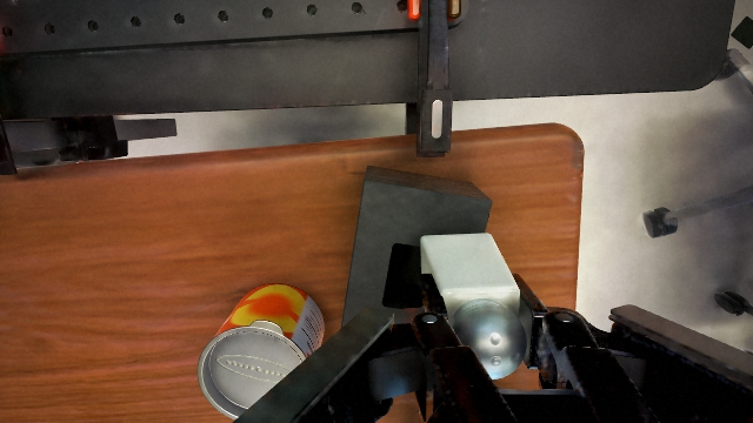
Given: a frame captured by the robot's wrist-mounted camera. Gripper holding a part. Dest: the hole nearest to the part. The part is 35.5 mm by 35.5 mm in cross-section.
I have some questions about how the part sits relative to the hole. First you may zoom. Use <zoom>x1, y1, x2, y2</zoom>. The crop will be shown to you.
<zoom>320, 120, 560, 360</zoom>
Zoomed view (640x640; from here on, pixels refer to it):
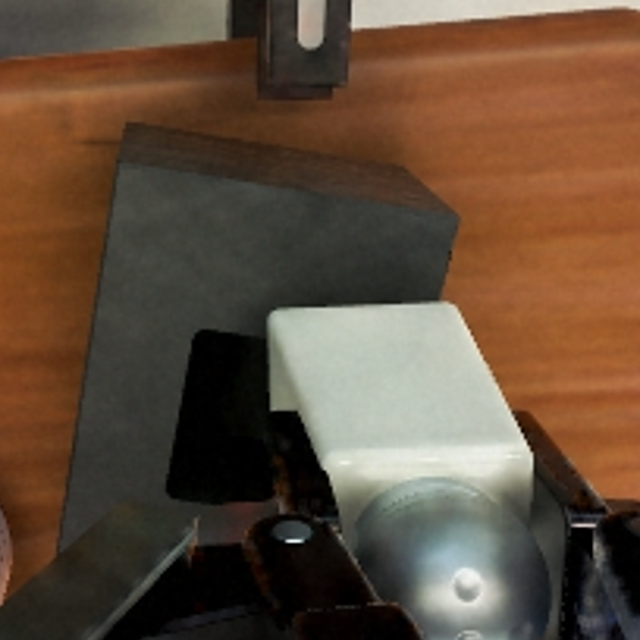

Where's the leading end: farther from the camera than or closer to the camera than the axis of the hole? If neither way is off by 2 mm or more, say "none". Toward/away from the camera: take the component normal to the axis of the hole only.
Closer

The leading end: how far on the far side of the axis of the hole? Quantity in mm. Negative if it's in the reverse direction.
-6.0

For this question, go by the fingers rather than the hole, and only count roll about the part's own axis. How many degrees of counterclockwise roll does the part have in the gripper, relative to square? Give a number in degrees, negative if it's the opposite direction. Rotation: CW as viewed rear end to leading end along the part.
2

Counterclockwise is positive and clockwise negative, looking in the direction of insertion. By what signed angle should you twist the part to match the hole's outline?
-12°

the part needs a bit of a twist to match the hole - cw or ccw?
cw

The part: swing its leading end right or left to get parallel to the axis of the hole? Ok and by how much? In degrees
Left, 1°

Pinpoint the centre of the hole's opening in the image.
(270, 428)

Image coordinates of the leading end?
(361, 392)

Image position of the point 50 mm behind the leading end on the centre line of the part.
(417, 522)

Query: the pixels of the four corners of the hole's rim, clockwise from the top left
(194, 327), (382, 356), (343, 525), (163, 497)

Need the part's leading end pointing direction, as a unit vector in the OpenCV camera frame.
[0.03, -0.25, 0.97]

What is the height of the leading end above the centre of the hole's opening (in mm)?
9.1 mm

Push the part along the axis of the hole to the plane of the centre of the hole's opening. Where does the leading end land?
(353, 374)

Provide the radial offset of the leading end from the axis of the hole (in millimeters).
20.1 mm
